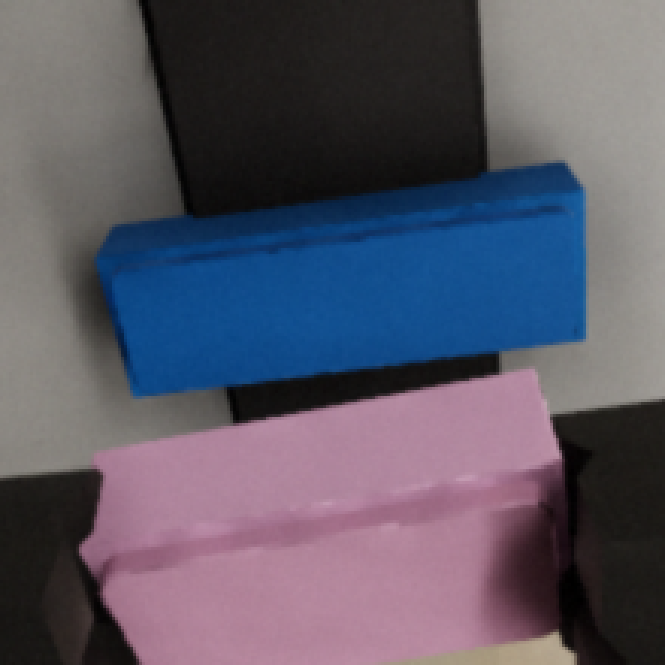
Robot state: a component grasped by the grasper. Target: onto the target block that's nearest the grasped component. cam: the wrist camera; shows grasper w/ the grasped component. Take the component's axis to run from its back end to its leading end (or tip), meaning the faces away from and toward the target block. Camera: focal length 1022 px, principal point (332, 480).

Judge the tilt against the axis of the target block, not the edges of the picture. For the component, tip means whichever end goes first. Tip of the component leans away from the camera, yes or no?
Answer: No
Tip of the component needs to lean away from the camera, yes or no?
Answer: Yes
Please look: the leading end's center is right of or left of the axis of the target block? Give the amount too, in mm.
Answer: left, 1.7 mm
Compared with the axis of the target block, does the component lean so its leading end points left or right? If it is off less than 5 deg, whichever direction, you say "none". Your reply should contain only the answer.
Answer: none
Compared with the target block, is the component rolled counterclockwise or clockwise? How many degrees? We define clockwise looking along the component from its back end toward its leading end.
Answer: counterclockwise, 4 deg
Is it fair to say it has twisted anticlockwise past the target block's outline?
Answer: Yes
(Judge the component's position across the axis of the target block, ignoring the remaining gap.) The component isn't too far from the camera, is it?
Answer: Yes, it is.
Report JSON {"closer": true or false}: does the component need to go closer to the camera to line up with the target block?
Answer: {"closer": true}
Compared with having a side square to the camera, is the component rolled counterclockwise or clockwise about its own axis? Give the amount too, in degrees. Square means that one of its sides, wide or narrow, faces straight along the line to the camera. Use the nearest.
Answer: counterclockwise, 10 deg
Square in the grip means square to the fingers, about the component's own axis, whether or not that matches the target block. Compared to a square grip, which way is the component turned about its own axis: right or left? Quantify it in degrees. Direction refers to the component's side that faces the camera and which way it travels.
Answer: left, 5 deg
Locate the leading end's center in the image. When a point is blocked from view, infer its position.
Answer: (331, 491)
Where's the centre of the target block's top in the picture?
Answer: (346, 308)
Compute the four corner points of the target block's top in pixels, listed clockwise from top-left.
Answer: (102, 272), (579, 206), (580, 341), (137, 399)
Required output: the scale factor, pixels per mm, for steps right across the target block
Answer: 10.1
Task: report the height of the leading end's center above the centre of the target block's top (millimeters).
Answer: 30.2 mm
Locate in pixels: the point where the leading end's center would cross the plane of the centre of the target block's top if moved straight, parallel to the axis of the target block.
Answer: (330, 326)
